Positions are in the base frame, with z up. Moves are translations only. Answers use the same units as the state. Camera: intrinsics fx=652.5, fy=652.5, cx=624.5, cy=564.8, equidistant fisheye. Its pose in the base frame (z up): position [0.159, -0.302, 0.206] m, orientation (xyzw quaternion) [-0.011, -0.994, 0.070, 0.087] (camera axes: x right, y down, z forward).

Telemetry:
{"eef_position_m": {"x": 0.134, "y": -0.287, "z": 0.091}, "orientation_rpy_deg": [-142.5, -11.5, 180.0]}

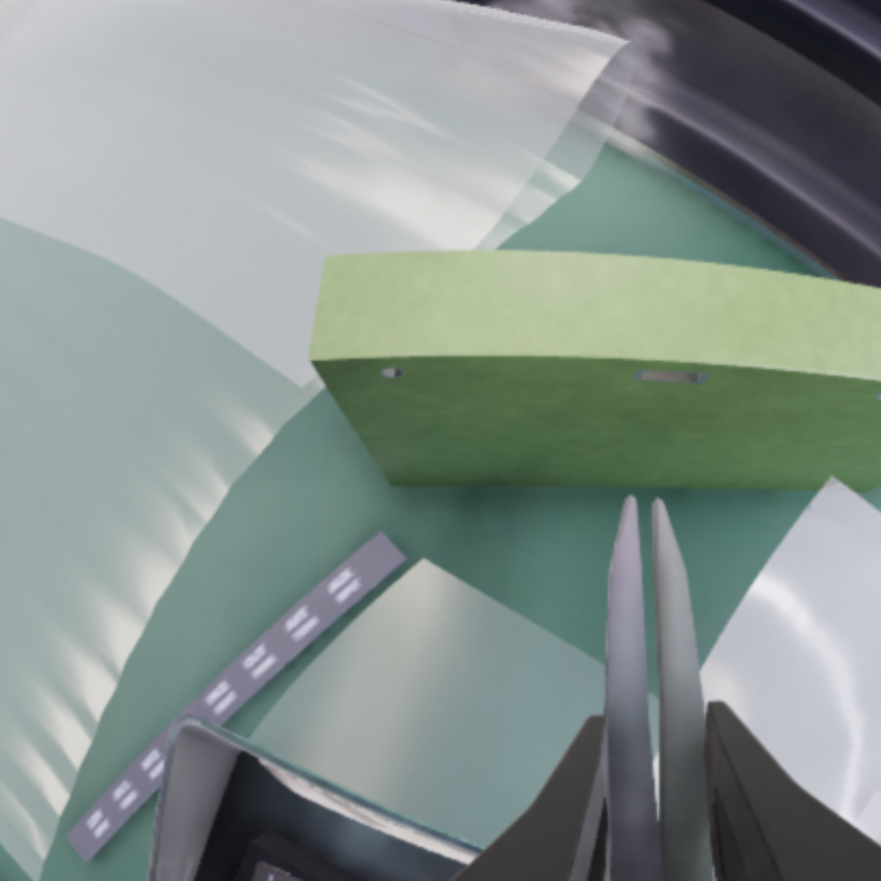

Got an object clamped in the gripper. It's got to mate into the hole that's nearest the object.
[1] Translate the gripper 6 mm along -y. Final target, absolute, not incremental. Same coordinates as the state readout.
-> {"x": 0.134, "y": -0.293, "z": 0.091}

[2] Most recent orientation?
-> [-142.5, -11.5, 180.0]
